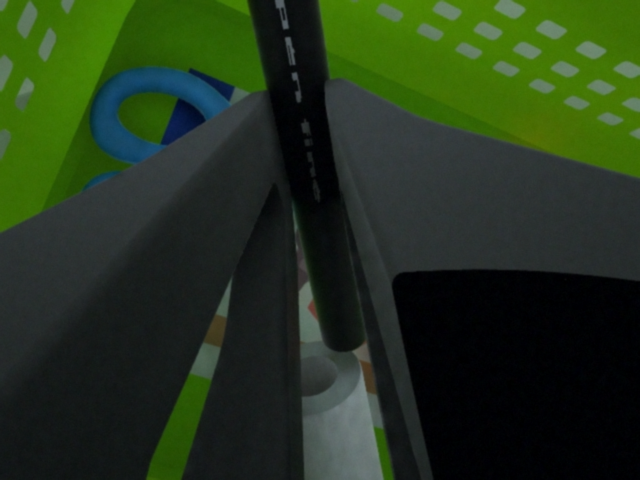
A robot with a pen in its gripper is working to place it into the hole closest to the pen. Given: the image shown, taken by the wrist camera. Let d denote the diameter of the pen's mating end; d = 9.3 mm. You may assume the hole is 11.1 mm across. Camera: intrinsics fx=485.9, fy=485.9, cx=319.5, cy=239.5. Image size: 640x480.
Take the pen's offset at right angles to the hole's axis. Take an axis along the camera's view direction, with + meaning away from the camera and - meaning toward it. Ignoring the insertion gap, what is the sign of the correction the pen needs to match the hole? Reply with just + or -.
-
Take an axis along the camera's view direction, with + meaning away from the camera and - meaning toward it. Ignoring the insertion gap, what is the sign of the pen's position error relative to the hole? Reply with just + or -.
+
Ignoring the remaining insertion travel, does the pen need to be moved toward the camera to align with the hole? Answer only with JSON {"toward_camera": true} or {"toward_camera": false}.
{"toward_camera": true}
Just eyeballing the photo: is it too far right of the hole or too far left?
It's too far right.
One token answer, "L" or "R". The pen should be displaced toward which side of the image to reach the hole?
L
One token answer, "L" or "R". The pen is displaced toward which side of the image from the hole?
R
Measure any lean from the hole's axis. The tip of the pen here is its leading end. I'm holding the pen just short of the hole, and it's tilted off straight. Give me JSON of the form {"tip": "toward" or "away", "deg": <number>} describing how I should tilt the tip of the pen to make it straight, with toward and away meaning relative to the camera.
{"tip": "toward", "deg": 6}
